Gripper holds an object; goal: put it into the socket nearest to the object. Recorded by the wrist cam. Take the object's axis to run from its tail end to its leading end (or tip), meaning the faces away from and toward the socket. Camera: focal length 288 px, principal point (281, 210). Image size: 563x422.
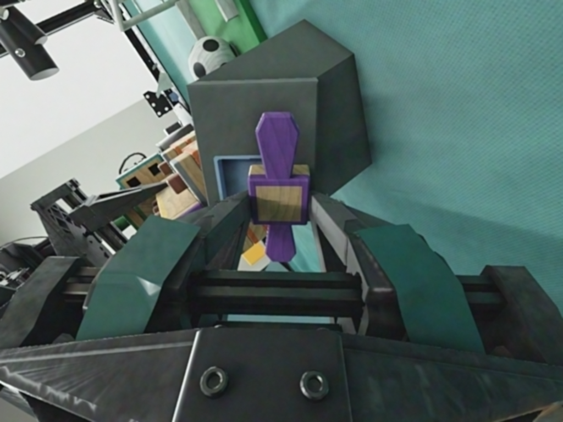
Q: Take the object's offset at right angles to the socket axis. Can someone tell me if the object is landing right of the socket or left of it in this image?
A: It's landing right of it.
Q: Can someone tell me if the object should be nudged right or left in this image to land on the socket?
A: It should be nudged left.
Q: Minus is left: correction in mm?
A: -17.8 mm
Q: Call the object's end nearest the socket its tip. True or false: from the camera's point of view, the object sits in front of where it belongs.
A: True
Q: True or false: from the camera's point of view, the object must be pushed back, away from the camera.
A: True
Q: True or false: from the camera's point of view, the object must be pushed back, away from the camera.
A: True
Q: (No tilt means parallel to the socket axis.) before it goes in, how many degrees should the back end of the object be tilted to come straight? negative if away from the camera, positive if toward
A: +8°
